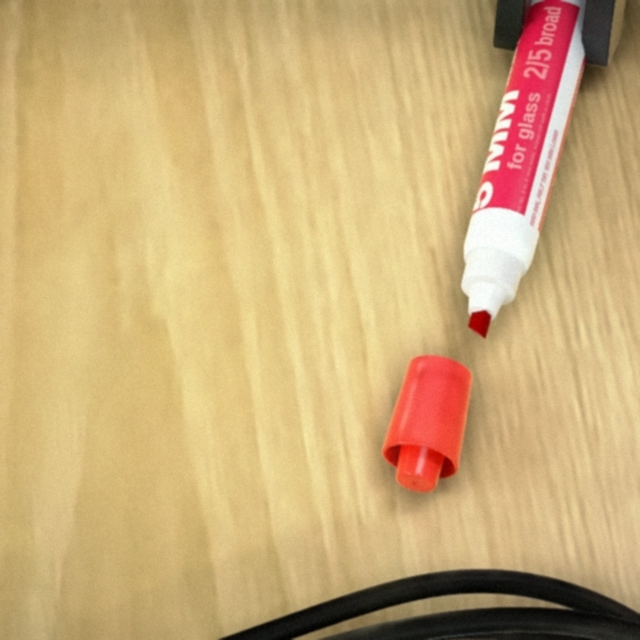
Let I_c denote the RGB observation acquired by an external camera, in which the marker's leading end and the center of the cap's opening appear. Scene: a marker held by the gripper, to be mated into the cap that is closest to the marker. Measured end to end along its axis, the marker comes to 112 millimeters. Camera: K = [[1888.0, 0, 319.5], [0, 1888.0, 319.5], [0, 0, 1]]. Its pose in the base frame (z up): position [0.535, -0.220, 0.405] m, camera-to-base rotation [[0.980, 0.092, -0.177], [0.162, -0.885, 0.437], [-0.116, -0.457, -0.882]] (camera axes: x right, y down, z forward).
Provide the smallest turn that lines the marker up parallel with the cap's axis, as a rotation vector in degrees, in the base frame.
[4, 0, 2]
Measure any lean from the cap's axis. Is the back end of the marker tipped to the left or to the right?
right
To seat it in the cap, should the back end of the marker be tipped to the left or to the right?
left
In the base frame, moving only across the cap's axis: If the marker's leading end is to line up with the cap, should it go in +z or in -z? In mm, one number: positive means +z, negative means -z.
-7.3
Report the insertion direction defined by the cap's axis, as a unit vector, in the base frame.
[-0.07, -1.00, 0.00]
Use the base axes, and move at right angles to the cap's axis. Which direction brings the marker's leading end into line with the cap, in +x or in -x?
-x
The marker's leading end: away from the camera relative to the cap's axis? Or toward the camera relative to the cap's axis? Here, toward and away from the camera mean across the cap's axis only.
toward
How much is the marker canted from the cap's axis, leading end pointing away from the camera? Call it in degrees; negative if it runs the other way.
-4
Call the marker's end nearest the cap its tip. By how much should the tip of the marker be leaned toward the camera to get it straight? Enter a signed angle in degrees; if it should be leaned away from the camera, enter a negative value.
-4°
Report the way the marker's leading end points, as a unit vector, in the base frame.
[-0.10, -0.99, 0.07]
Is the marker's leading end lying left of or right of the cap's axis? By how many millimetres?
6.7 mm right
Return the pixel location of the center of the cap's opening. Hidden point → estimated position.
(440, 370)
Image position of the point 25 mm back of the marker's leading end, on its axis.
(501, 247)
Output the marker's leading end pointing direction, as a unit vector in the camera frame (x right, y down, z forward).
[-0.26, 0.84, -0.48]
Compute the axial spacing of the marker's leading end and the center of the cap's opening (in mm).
6.4
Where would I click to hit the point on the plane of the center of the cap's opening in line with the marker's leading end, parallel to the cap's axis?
(472, 362)
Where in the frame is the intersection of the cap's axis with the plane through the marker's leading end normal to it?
(446, 345)
